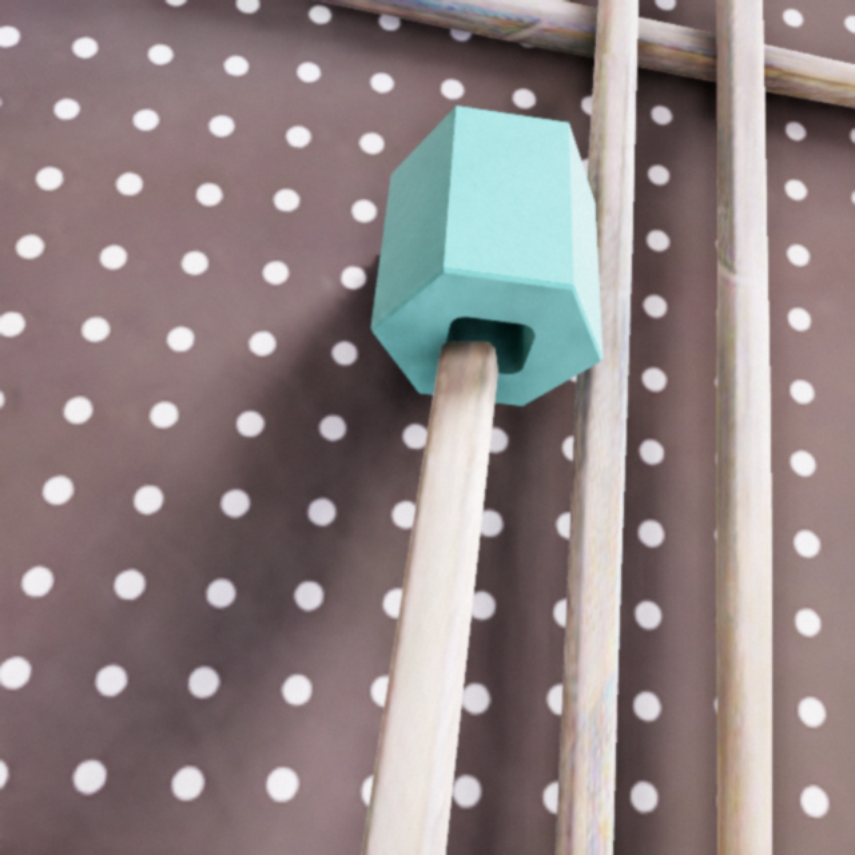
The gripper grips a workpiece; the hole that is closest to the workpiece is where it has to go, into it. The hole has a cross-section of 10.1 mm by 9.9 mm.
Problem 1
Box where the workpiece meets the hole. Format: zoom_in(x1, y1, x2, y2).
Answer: zoom_in(330, 250, 620, 540)
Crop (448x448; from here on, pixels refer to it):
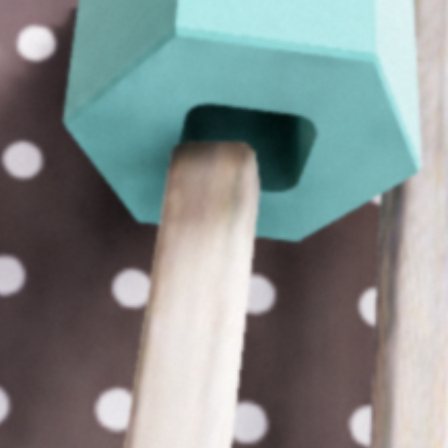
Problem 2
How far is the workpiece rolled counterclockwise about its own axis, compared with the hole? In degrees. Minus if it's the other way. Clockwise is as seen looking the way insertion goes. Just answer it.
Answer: 16
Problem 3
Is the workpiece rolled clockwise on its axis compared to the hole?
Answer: No
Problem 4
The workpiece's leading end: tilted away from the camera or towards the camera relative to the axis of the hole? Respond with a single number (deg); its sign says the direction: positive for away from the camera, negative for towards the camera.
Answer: 3
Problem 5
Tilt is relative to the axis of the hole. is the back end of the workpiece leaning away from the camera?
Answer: no
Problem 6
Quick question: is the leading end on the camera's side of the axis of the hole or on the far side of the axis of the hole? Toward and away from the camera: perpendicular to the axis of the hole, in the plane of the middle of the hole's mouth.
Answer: Far side
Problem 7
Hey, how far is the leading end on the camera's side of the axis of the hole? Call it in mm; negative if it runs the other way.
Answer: -1.7
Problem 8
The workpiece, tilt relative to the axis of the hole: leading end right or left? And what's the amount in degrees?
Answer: 3 degrees right
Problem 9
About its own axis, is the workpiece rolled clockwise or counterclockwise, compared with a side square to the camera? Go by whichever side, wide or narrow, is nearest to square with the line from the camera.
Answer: Counterclockwise
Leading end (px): (216, 165)
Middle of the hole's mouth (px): (243, 150)
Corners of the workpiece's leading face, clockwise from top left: (169, 138), (254, 137), (261, 191), (181, 191)
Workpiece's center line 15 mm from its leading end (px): (196, 331)
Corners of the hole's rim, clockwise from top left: (189, 100), (323, 118), (293, 194), (170, 179)
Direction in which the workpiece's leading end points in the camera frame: [0.12, -0.83, 0.55]
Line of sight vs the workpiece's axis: 51 degrees
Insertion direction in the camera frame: [0.07, -0.86, 0.51]
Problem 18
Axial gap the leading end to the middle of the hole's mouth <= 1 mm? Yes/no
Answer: Yes
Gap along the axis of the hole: 0.3 mm
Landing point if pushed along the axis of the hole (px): (216, 162)
